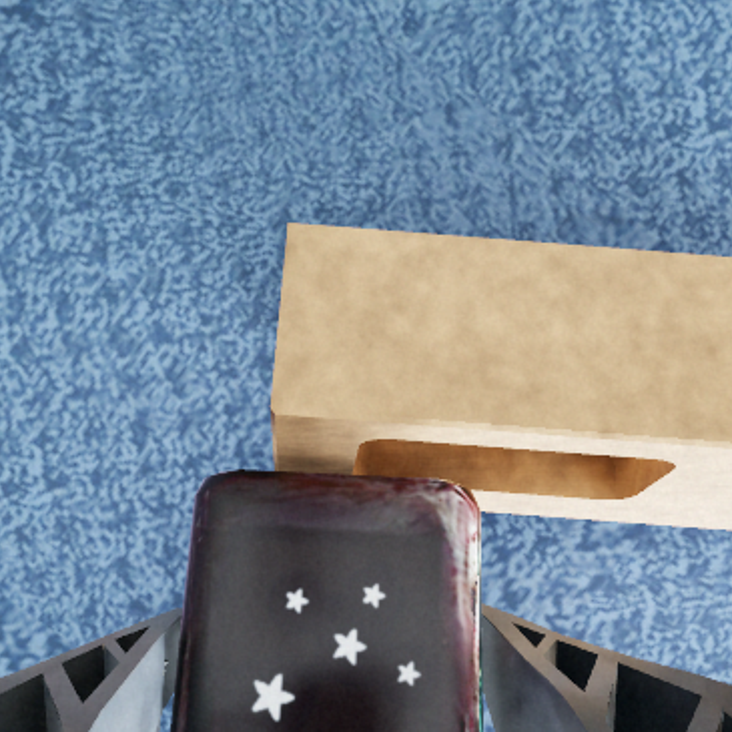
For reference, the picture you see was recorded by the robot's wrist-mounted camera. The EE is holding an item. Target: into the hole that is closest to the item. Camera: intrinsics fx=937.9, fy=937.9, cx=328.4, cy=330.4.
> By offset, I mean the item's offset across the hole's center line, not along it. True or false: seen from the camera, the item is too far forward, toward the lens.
False
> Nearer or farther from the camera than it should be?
farther
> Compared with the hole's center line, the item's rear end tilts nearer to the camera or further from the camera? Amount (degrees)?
1 degree further
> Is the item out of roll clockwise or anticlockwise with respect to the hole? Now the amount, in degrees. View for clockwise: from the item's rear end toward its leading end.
2 degrees anticlockwise
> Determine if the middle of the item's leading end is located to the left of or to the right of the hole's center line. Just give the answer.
left
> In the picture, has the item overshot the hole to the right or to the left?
It has overshot to the left.
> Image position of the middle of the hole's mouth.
(505, 472)
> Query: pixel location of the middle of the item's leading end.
(337, 490)
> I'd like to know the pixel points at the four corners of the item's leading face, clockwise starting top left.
(198, 466), (479, 479), (458, 512), (215, 500)
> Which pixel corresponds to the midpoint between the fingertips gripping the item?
(329, 623)
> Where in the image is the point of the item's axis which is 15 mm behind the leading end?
(332, 614)
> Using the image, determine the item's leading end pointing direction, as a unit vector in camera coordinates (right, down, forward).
[0.05, -0.92, 0.38]
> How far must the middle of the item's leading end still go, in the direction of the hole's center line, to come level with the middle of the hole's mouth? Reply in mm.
1.3 mm
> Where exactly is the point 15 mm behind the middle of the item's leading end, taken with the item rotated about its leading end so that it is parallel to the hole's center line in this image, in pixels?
(329, 614)
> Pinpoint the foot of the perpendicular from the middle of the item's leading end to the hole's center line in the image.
(505, 482)
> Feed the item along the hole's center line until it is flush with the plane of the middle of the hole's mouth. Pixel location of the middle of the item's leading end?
(338, 480)
